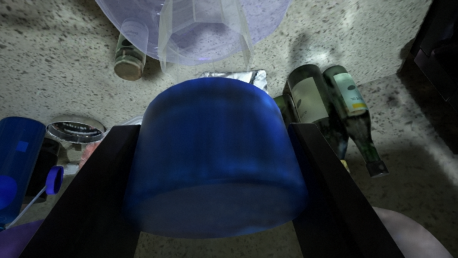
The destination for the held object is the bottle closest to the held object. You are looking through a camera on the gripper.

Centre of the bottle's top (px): [207, 62]
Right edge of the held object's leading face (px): [279, 125]
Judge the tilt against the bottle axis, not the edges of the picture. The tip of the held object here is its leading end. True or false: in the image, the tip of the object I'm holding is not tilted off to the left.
True
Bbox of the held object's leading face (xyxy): [143, 74, 280, 163]
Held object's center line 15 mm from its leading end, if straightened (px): [218, 177]
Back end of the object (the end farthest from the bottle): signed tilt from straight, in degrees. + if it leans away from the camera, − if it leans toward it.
-10°
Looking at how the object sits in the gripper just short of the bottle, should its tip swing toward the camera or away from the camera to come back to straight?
Its tip should swing 10° toward the camera.
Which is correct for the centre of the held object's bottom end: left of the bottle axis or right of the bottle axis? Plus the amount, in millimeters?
0.0 mm
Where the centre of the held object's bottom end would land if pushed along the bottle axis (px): [207, 62]
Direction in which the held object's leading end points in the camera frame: [-0.08, -0.78, 0.62]
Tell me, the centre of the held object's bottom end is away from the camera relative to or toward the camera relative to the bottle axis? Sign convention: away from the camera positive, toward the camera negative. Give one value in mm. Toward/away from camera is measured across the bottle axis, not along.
-0.3
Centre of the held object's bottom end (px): [214, 130]
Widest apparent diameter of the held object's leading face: 137 px
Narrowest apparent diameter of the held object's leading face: 89 px
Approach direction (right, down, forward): [-0.12, -0.87, 0.47]
